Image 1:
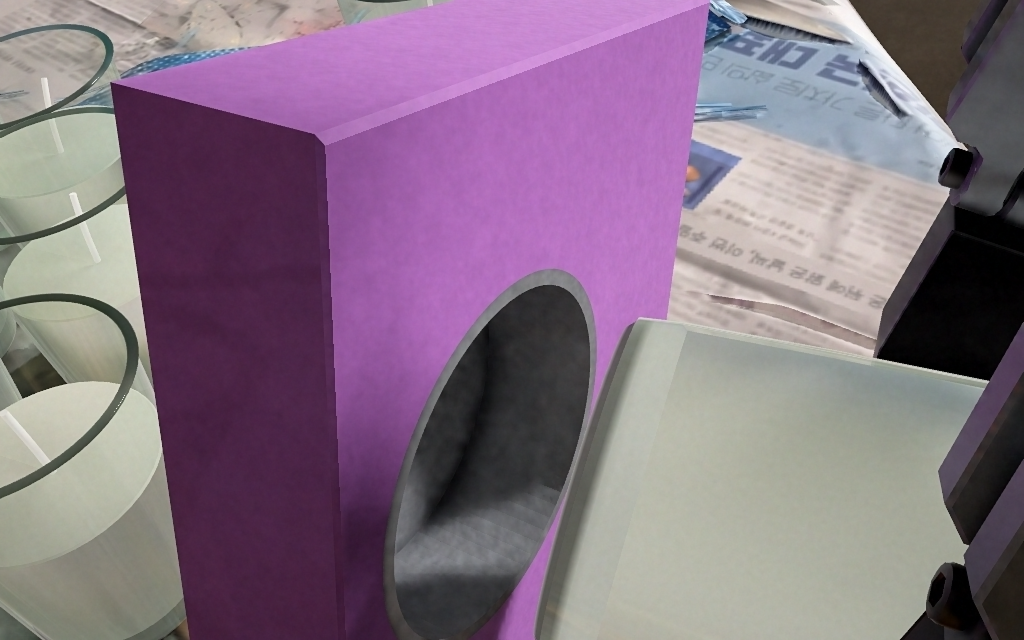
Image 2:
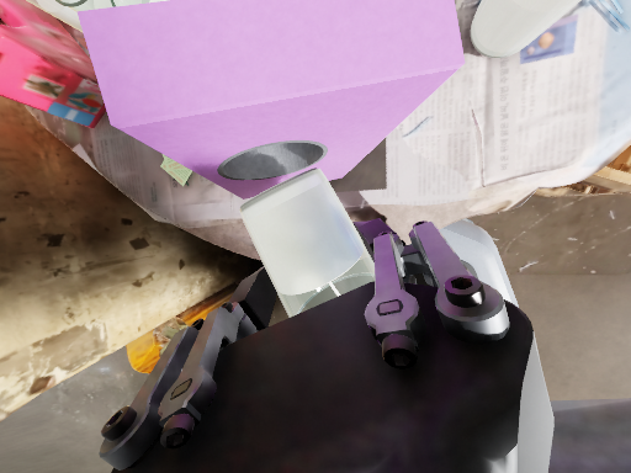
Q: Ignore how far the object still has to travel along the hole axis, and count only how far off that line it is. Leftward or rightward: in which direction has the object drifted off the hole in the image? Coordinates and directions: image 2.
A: Leftward
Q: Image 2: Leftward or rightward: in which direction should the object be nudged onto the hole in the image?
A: Rightward
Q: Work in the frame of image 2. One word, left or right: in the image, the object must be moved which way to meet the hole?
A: right
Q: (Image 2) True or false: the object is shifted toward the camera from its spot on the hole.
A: True
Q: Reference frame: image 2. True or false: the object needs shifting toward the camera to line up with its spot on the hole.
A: False
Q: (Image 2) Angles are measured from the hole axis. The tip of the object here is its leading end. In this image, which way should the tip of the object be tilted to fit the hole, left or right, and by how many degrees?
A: Right, 14 degrees
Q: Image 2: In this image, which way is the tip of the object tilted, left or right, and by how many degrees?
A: Left, 14 degrees
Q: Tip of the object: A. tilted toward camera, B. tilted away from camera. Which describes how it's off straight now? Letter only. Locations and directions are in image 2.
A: A
